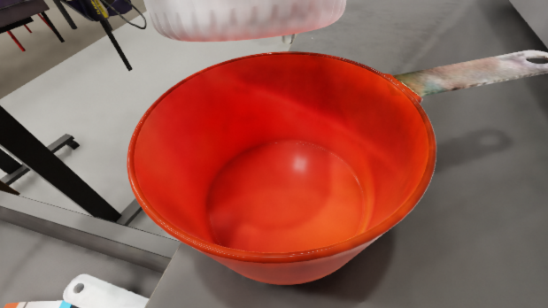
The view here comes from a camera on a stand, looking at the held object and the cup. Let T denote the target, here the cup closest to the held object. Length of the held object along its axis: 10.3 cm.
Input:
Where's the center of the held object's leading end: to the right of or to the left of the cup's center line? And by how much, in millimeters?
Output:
4 mm left
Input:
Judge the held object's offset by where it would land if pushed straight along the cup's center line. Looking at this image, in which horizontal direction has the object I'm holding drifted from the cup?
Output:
To the left.
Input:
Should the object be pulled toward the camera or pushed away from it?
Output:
pulled
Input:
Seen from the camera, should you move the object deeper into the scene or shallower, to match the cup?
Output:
Shallower
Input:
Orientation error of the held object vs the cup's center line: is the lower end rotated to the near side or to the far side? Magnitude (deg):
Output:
14 deg to the near side
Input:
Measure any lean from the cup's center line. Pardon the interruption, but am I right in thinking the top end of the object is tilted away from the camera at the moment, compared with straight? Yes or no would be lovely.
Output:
Yes
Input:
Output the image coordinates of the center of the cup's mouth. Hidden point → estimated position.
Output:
(277, 117)
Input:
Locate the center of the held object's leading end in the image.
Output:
(251, 27)
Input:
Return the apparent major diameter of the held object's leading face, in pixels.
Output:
179
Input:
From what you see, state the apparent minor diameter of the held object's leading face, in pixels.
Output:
23
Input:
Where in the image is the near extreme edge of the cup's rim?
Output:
(299, 255)
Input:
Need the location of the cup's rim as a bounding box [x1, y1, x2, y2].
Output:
[136, 53, 429, 251]
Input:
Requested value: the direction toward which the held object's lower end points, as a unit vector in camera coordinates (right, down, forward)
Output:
[0.07, 0.82, 0.57]
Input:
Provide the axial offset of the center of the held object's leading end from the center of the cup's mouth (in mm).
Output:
23
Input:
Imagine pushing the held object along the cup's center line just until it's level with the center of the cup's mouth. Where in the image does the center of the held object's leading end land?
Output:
(262, 94)
